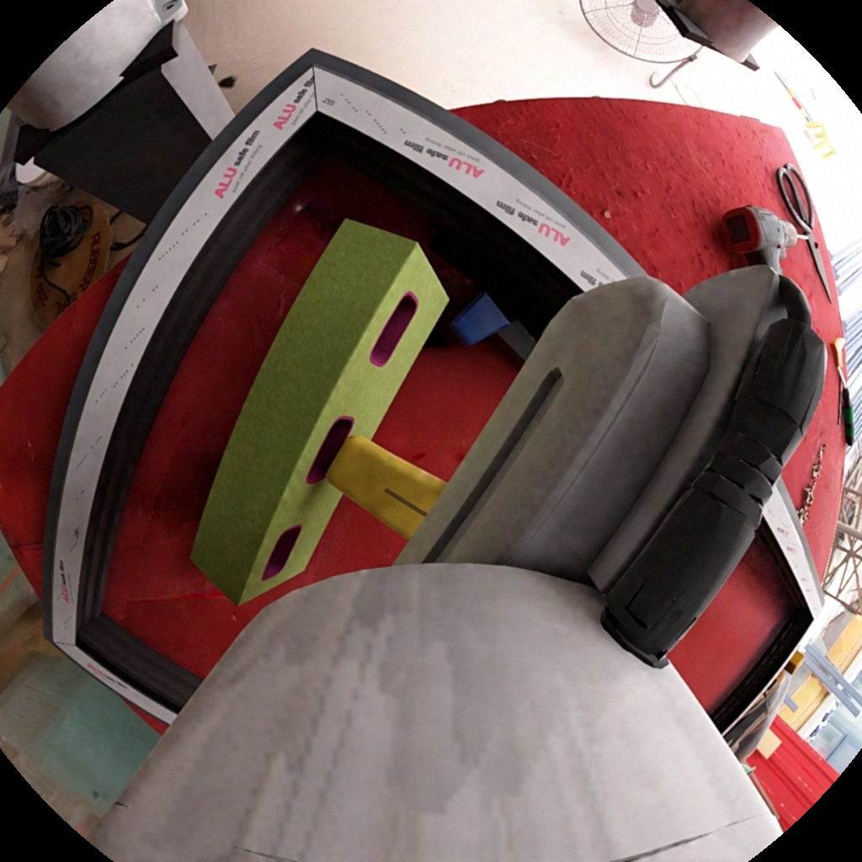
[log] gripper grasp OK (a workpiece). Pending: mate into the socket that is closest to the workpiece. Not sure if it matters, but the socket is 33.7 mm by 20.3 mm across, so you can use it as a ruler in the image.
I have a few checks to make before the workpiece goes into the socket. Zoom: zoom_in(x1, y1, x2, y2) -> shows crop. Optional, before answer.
zoom_in(270, 380, 440, 550)
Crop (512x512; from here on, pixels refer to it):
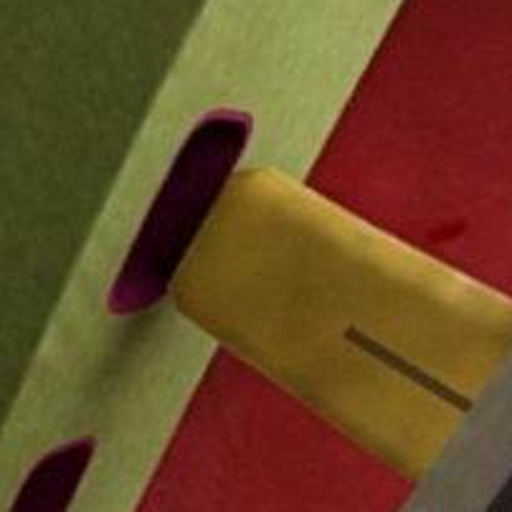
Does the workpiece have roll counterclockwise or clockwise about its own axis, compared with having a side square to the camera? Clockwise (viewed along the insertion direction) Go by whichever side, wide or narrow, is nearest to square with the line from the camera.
Counterclockwise
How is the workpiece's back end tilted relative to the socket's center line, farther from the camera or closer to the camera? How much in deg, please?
Farther, 12°
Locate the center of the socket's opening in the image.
[180, 213]
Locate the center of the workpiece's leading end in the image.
[207, 227]
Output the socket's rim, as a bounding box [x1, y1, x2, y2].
[114, 117, 246, 305]
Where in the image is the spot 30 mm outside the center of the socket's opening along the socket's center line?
[334, 317]
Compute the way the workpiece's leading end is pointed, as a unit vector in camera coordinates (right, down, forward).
[-0.85, -0.53, 0.02]
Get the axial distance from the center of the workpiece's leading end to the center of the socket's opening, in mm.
4 mm
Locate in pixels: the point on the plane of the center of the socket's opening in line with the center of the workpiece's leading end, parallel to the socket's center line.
[188, 214]
